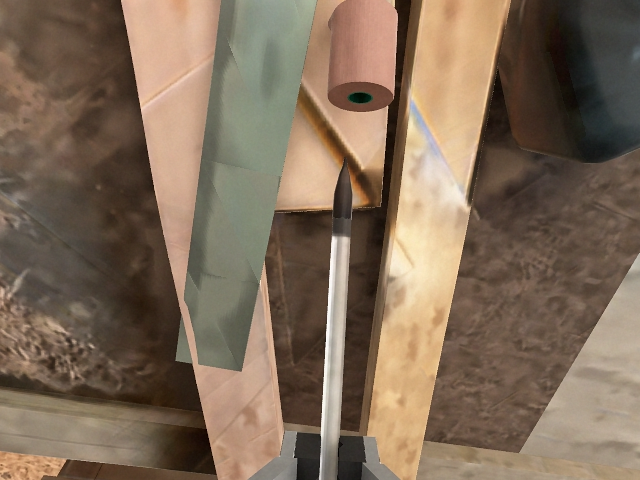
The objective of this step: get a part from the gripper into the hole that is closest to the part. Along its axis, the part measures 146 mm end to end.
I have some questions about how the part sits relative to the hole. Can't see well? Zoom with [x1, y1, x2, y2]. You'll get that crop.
[240, 40, 460, 260]
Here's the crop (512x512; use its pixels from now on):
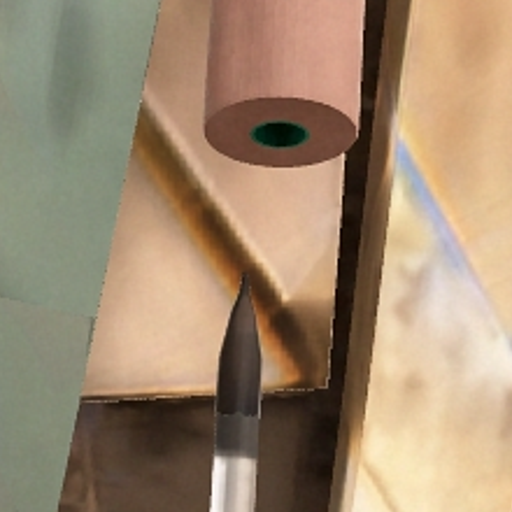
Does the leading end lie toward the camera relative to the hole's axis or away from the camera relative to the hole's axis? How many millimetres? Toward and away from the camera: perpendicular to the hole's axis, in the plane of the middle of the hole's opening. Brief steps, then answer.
Leading end at (245, 272), hole at (279, 135)
Gap along the axis ≈ 23.3 mm
Pushed straight in, it lands at (252, 143)
Its miss has a component of 8.9 px away from the camera
Scale that way ≈ 2.66 px/mm
Offset = 8.9 / 2.66 = 3.3 mm
Answer: 3.3 mm away
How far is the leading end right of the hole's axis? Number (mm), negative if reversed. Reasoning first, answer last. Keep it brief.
Leading end at (245, 272), hole at (279, 135)
Gap along the axis ≈ 23.3 mm
Pushed straight in, it lands at (252, 143)
Its miss has a component of 26.4 px left
Scale that way ≈ 5.81 px/mm
Offset = 26.4 / 5.81 = 4.5 mm
Answer: -4.5
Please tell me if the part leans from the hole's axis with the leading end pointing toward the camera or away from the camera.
toward
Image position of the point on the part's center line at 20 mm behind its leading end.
(238, 388)
